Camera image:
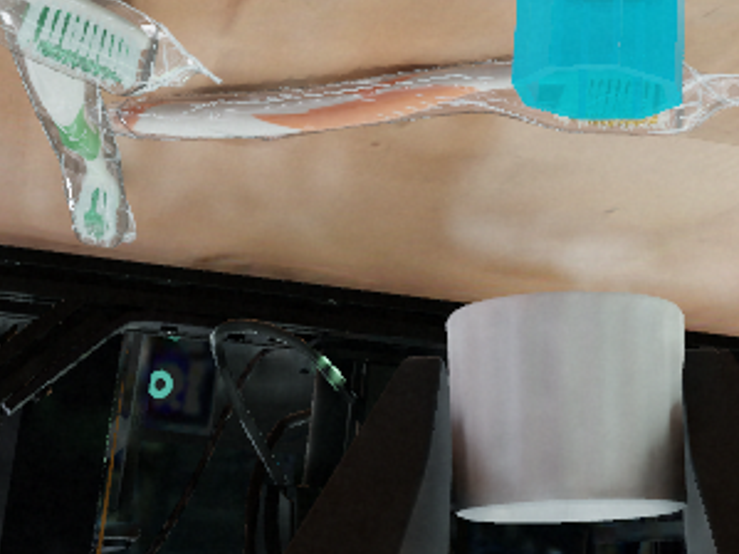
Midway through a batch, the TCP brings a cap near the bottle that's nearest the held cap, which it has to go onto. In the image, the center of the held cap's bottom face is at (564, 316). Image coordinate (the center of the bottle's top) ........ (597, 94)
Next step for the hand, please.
Tilt the cap's back end 5° left, pivoting on its leading end. Move the cap 2 mm right. Then slide it straight on.

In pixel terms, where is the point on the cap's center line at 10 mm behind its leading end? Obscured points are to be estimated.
(568, 421)

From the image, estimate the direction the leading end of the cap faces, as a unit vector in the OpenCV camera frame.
[-0.04, -0.92, 0.39]

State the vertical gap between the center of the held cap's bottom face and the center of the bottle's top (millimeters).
23

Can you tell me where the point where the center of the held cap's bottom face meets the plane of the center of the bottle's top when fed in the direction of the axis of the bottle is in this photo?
(577, 94)
